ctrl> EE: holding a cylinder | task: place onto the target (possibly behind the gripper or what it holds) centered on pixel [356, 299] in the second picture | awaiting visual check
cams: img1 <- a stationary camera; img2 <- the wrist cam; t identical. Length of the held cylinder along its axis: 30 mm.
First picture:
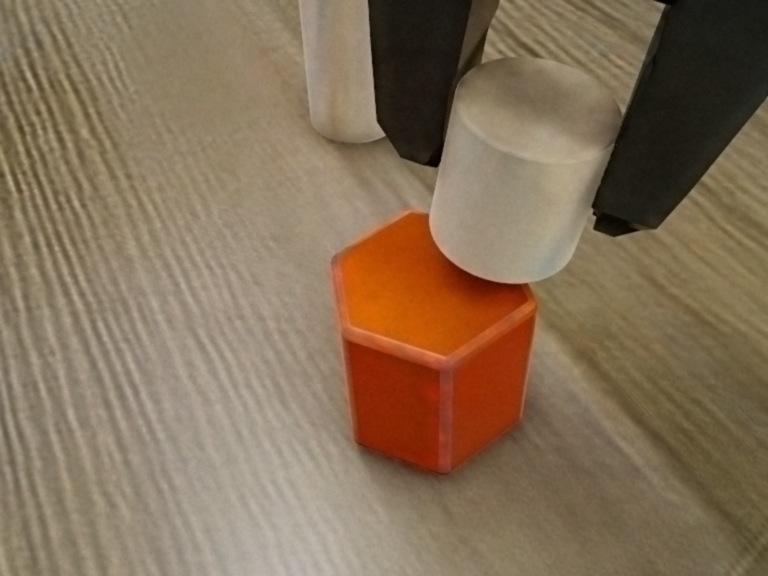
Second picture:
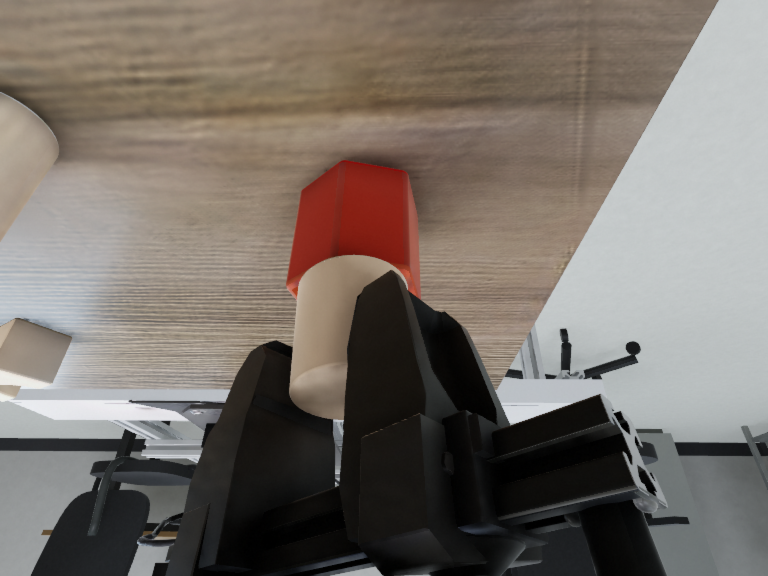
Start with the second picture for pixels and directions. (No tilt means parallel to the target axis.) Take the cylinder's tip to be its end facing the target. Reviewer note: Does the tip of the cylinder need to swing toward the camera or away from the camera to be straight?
The tip needs to swing 7° toward the camera.
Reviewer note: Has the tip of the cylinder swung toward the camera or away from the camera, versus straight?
The tip has swung 7° away from the camera.
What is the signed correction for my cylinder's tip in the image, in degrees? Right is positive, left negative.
3°
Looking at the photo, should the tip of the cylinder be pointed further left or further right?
It should be pointed further right.
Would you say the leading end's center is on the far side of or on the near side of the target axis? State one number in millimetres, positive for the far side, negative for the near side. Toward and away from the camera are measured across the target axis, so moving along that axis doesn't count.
-15.5
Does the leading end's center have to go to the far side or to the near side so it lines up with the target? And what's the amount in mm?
15.5 mm to the far side
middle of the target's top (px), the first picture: (430, 278)
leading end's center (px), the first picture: (502, 229)
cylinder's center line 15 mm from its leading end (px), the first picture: (518, 171)
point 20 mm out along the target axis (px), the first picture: (431, 203)
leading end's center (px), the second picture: (353, 291)
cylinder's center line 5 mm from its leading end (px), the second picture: (353, 306)
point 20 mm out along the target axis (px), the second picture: (353, 361)
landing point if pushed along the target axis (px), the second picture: (354, 270)
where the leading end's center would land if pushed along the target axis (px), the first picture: (499, 253)
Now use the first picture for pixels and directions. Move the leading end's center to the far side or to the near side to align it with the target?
near side
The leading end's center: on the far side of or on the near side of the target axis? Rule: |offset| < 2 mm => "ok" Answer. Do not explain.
far side
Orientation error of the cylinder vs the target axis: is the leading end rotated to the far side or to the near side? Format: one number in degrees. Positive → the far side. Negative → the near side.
0
